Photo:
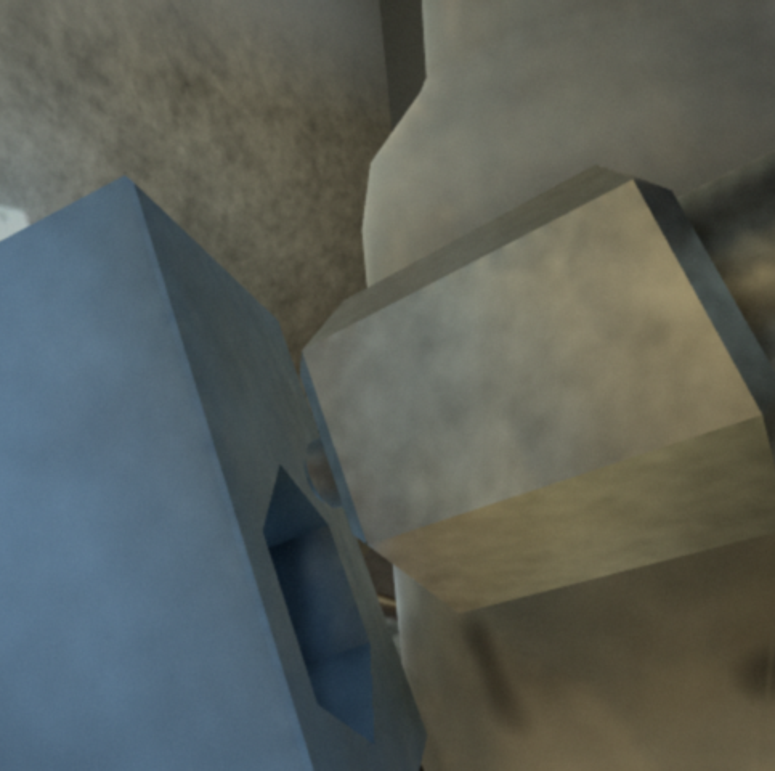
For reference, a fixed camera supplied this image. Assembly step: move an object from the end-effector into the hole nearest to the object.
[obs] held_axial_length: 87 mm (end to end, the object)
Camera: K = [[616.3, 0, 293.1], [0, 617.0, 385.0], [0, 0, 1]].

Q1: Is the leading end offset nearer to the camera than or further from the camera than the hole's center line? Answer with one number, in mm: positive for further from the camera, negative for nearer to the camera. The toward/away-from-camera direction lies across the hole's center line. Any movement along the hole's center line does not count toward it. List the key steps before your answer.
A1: Leading end at (319, 476), hole at (324, 595)
Gap along the axis ≈ 7.5 mm
Pushed straight in, it lands at (259, 499)
Its miss has a component of 30.5 px nearer to the camera
Scale that way ≈ 2.34 px/mm
Offset = 30.5 / 2.34 = 13.0 mm
Answer: -13.0

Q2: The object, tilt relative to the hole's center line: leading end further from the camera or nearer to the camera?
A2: Further

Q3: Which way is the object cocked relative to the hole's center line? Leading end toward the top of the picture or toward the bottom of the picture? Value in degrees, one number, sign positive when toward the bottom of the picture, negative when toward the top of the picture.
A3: -1

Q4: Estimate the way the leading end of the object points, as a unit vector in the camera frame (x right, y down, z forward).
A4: [-0.81, 0.40, 0.43]

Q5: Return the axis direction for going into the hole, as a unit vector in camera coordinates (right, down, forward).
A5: [-0.90, 0.38, 0.19]

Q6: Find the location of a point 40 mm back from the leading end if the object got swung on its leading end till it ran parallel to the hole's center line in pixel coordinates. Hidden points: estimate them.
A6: (682, 334)
